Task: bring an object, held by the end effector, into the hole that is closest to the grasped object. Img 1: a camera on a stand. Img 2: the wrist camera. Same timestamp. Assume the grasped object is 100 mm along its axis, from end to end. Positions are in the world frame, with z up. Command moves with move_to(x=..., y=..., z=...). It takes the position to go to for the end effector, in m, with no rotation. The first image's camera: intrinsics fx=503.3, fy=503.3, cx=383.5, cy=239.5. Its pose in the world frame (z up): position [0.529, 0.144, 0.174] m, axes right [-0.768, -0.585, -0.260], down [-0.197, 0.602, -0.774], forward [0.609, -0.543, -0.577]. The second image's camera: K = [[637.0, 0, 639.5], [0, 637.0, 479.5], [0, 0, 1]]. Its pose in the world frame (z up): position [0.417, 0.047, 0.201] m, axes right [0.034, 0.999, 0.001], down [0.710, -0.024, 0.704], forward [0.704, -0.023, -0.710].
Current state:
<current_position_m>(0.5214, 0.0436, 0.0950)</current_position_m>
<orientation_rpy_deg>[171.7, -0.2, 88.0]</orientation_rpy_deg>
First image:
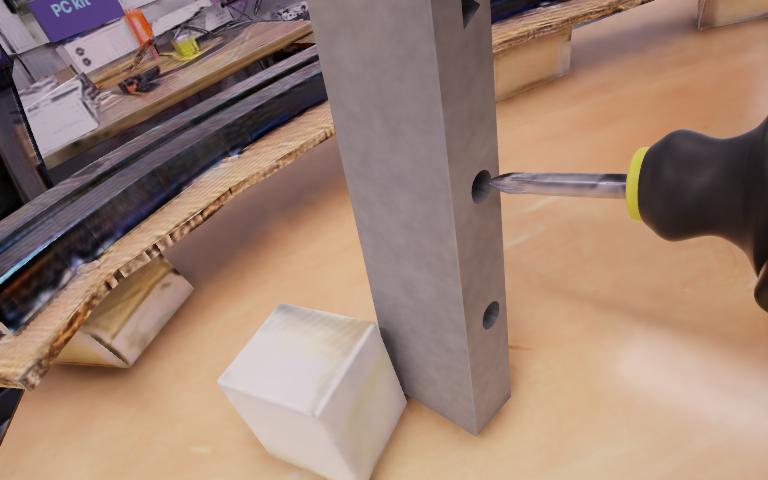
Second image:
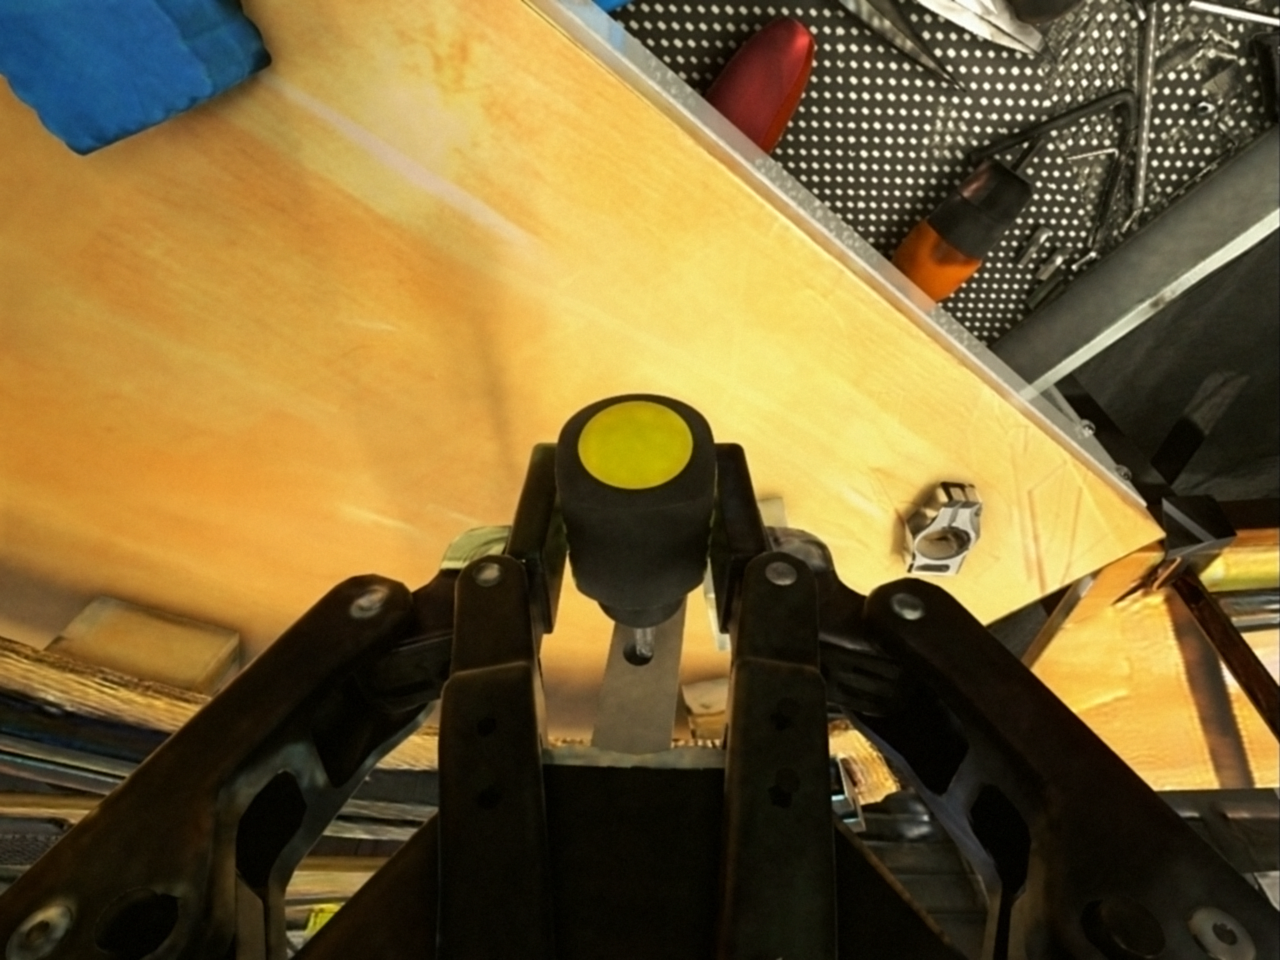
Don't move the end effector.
move_to(x=0.5214, y=0.0436, z=0.0950)
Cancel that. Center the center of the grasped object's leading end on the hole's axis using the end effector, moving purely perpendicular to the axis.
move_to(x=0.5212, y=0.0416, z=0.0909)
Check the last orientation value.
[171.7, -0.2, 88.0]
